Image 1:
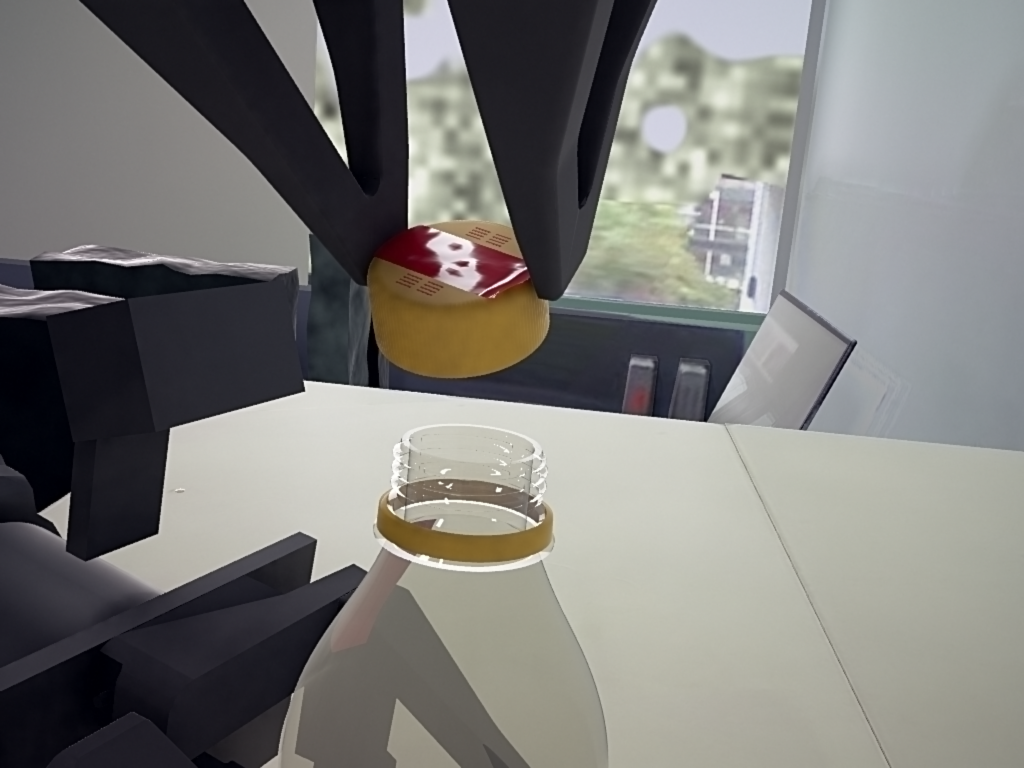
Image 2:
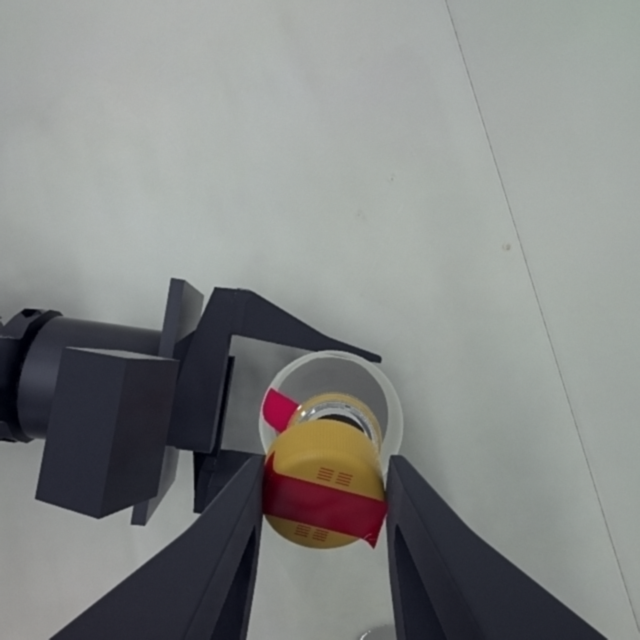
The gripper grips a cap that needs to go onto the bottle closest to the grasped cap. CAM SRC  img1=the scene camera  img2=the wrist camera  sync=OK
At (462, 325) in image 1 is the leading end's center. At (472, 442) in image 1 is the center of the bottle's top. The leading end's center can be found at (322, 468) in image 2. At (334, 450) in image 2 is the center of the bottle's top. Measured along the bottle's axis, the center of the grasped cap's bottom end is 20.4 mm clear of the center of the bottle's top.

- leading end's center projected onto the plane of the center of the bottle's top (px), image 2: (323, 451)
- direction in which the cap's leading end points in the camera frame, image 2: [0.01, -0.37, 0.93]
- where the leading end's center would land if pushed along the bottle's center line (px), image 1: (454, 439)
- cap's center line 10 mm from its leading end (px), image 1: (456, 275)
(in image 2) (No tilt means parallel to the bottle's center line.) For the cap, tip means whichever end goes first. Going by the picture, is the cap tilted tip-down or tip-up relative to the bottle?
tip-up
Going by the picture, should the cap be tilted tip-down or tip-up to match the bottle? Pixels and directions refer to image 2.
tip-down
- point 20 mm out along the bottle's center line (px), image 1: (480, 329)
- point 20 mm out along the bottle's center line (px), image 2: (335, 467)
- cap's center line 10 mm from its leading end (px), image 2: (322, 496)
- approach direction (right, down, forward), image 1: [-0.08, 0.97, 0.23]
